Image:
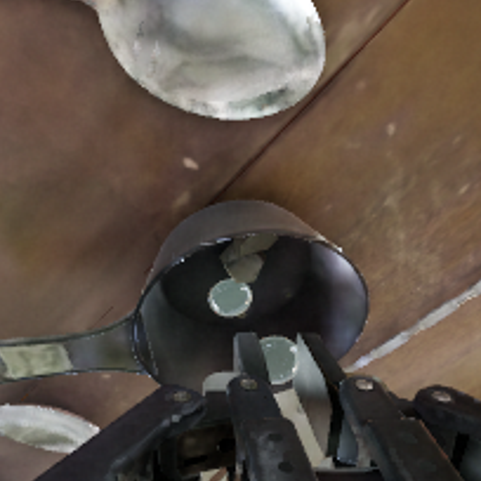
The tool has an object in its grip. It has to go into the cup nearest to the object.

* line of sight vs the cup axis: 44°
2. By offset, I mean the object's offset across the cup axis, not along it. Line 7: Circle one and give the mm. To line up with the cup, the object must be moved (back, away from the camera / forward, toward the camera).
Forward, toward the camera, 5.0 mm
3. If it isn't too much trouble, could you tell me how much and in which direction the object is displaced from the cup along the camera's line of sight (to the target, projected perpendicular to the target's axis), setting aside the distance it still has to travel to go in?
5.0 mm away from the camera
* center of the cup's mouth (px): (251,330)
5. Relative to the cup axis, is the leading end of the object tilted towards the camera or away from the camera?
away
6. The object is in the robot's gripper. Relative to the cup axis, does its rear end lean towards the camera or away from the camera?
towards
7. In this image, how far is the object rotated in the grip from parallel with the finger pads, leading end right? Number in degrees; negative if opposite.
1
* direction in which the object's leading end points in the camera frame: [-0.01, -0.48, 0.88]
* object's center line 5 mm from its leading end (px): (274,363)
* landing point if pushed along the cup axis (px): (267,336)
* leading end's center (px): (272,355)
